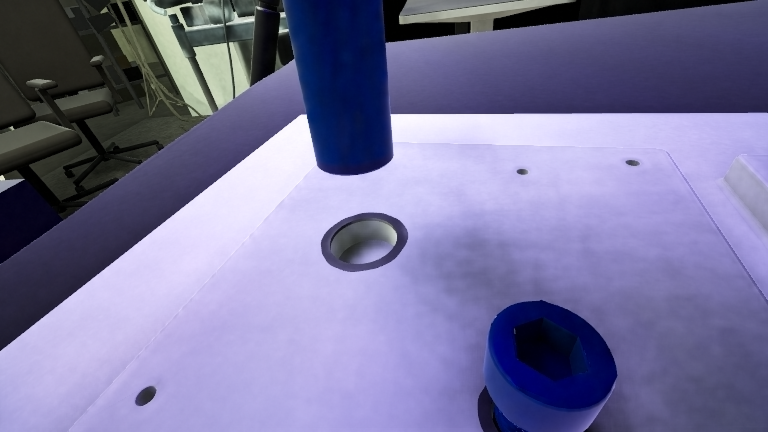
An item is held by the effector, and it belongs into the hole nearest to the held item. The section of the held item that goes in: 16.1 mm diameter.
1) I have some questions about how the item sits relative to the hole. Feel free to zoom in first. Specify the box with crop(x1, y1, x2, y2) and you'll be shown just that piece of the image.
crop(170, 0, 600, 430)
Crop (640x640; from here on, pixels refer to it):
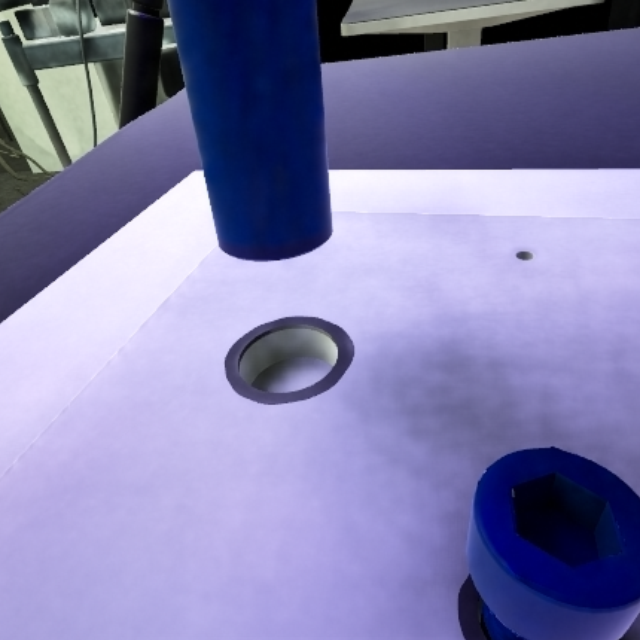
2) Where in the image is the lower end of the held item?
(276, 238)
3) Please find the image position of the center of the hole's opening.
(287, 355)
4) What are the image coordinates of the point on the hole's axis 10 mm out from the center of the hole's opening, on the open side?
(277, 308)
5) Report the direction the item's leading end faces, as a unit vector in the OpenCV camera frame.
[0.09, 0.84, 0.54]
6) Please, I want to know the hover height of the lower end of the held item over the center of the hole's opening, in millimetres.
22.5
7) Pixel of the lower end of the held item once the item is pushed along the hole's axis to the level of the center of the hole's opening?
(300, 356)
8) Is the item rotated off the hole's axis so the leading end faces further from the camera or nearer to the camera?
nearer
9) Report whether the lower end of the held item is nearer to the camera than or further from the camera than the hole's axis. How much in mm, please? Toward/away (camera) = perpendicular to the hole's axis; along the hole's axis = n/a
0.8 mm nearer
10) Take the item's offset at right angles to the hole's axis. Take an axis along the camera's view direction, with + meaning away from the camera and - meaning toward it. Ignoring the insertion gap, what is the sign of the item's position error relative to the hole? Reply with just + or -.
-
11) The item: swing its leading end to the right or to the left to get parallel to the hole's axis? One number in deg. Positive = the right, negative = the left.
3
